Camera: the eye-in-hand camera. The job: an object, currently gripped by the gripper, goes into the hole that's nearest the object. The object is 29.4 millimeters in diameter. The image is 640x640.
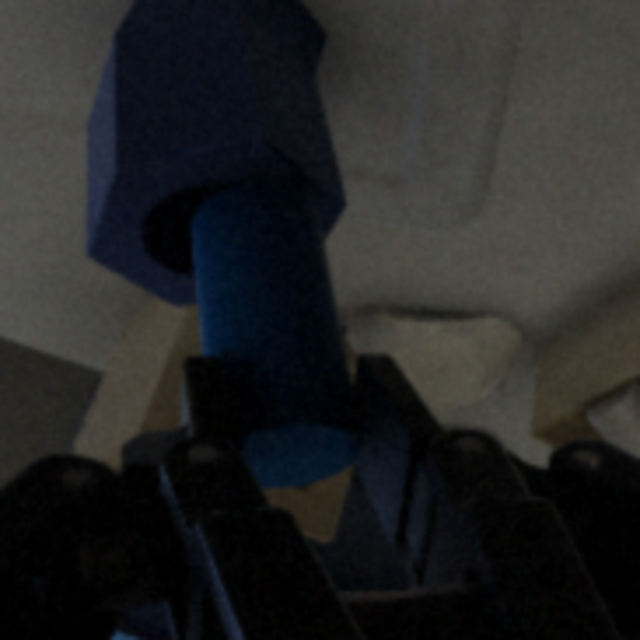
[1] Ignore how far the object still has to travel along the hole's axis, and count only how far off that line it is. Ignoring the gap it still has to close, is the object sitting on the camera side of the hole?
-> Yes
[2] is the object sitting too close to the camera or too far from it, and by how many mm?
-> too close to the camera, 3.9 mm
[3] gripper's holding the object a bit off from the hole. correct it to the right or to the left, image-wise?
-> to the left
